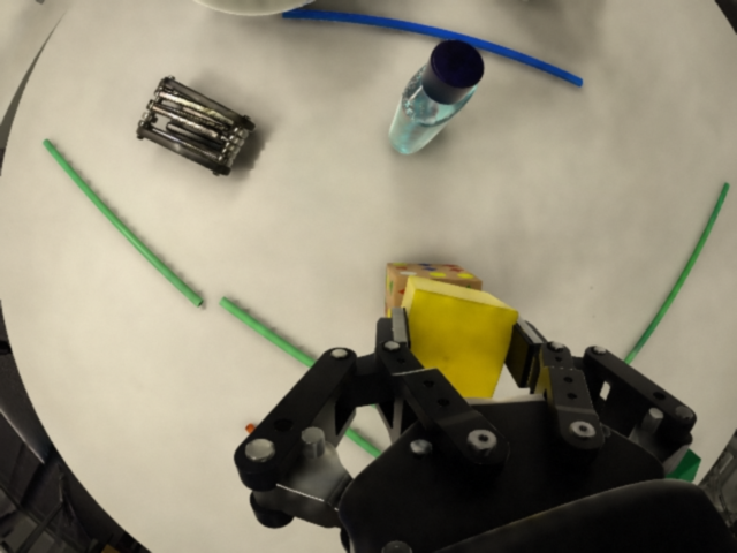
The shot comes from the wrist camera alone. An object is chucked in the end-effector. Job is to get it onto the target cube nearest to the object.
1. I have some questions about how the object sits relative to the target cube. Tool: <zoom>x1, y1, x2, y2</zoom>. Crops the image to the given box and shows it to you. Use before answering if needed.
<zoom>350, 230, 530, 410</zoom>
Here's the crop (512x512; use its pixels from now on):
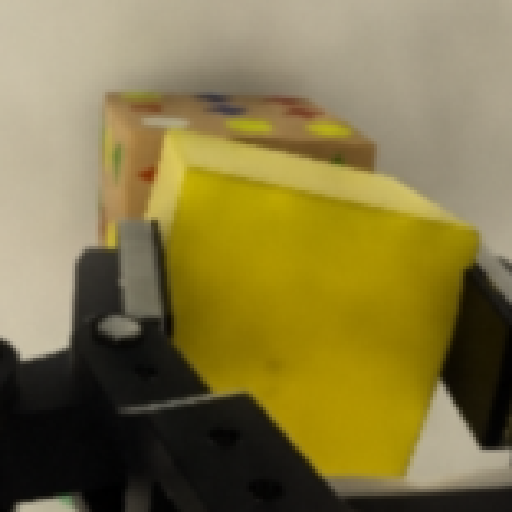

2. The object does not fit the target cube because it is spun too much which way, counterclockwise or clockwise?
clockwise

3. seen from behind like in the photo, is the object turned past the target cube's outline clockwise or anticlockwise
clockwise

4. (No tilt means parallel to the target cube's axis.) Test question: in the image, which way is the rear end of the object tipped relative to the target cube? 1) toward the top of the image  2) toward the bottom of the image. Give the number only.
1

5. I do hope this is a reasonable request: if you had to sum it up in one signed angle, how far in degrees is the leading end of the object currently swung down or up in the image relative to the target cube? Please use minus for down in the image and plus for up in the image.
-3.3°

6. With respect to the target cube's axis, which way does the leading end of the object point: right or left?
Right

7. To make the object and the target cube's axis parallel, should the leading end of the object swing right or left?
Left

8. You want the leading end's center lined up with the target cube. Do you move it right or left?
Left

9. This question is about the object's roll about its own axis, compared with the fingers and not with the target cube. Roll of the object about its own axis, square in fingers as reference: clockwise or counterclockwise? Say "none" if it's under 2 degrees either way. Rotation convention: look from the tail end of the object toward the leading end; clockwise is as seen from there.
Clockwise

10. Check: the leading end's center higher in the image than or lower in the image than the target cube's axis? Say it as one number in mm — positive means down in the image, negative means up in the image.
-0.3

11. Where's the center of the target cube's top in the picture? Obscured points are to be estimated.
(244, 262)

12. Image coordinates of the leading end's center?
(254, 267)

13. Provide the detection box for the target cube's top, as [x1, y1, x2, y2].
[107, 129, 380, 377]

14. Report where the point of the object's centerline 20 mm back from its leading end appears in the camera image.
(270, 296)

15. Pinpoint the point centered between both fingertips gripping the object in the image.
(282, 272)

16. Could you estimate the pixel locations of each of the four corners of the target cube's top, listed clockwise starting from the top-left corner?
(127, 129), (380, 144), (344, 377), (107, 373)

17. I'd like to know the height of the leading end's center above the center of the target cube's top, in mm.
4.6

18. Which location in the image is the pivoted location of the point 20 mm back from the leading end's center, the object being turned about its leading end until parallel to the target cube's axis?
(277, 302)

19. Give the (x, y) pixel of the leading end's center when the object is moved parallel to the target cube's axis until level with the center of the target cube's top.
(250, 260)

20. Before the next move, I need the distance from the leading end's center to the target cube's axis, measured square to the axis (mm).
1.3
